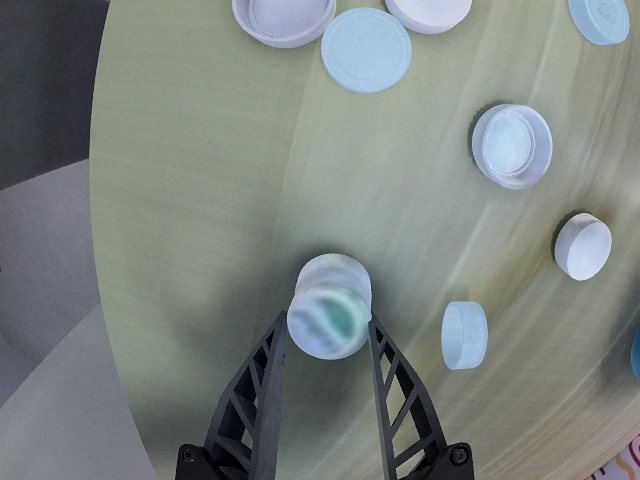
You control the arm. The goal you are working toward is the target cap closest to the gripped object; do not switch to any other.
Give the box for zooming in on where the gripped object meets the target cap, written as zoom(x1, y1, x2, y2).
zoom(280, 210, 410, 340)
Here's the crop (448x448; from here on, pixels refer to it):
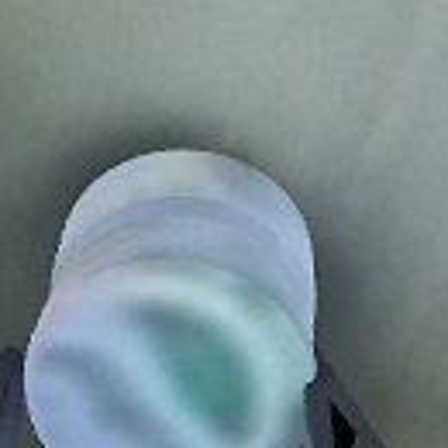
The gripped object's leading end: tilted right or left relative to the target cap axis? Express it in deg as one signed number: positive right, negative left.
+1.7
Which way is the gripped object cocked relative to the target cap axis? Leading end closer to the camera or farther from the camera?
farther
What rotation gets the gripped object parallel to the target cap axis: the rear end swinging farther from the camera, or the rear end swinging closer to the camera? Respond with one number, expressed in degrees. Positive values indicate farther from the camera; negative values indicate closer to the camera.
+12.2
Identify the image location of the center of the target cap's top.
(181, 313)
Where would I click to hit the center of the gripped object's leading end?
(177, 341)
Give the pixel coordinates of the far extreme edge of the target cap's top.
(171, 414)
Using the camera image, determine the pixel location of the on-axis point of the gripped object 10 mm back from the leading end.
(171, 377)
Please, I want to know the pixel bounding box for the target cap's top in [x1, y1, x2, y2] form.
[50, 197, 313, 415]
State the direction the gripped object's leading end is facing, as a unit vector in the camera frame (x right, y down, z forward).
[0.10, -0.20, 0.97]
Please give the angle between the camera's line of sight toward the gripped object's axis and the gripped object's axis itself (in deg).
24.3
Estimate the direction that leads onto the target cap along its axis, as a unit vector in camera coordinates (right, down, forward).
[0.09, -0.40, 0.91]
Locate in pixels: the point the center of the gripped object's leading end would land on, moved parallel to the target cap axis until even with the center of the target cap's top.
(180, 311)
